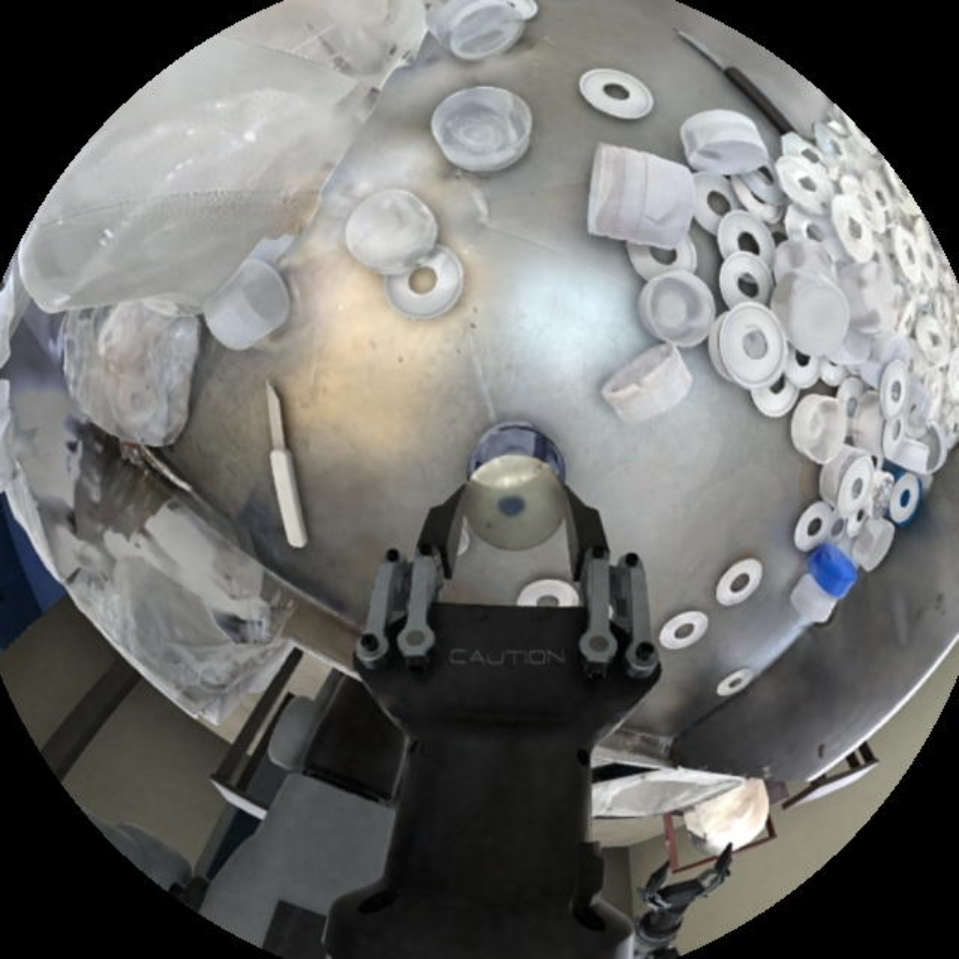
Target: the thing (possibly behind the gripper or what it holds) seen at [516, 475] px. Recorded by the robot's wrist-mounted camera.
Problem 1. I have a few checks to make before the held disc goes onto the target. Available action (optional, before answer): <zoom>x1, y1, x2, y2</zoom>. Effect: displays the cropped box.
<zoom>410, 370, 610, 570</zoom>
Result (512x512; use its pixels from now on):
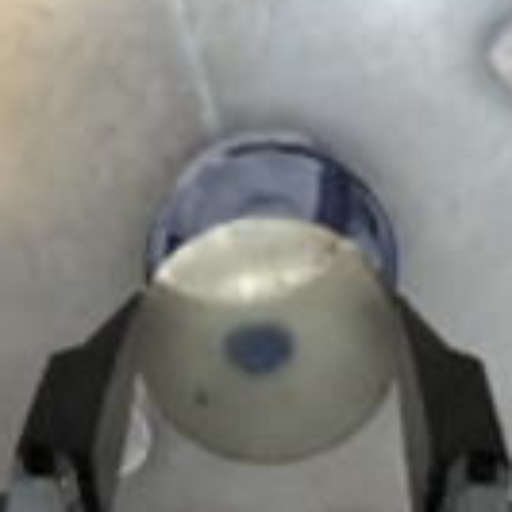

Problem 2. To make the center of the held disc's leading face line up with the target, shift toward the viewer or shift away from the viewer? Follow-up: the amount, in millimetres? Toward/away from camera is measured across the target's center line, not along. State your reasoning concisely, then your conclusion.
Leading end at (268, 344), target at (271, 271)
Gap along the axis ≈ 28.4 mm
Pushed straight on, it lands at (269, 294)
Its miss has a component of 23.1 px away from the viewer
Scale that way ≈ 3.83 px/mm
Offset = 23.1 / 3.83 = 6.0 mm
Answer: toward, 6.0 mm

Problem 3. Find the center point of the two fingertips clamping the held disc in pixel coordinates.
(268, 300)

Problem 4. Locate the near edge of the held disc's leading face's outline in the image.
(269, 215)
